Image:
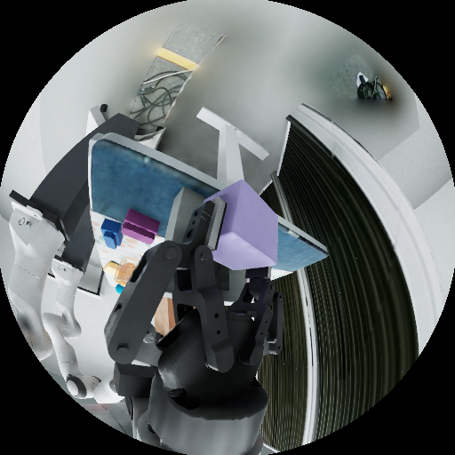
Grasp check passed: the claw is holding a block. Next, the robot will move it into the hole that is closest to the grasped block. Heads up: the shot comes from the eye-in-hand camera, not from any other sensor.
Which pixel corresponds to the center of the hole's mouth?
(209, 265)
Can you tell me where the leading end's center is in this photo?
(218, 236)
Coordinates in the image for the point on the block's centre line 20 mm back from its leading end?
(235, 231)
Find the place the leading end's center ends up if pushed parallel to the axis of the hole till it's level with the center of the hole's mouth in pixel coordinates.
(197, 250)
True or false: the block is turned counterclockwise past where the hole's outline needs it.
False
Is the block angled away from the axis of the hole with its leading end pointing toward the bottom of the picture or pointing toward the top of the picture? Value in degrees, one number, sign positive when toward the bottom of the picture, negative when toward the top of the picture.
-12
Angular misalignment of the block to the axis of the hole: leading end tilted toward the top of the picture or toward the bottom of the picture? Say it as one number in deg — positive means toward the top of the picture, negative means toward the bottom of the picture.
12
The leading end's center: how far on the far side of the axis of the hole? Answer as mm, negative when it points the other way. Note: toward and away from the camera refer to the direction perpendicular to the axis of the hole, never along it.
-5.0
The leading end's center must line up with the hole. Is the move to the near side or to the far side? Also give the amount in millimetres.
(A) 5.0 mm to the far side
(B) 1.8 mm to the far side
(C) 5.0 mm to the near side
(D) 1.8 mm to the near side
A
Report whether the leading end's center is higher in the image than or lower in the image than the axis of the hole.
Higher
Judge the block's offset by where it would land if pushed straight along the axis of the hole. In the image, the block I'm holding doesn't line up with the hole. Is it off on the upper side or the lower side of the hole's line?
upper
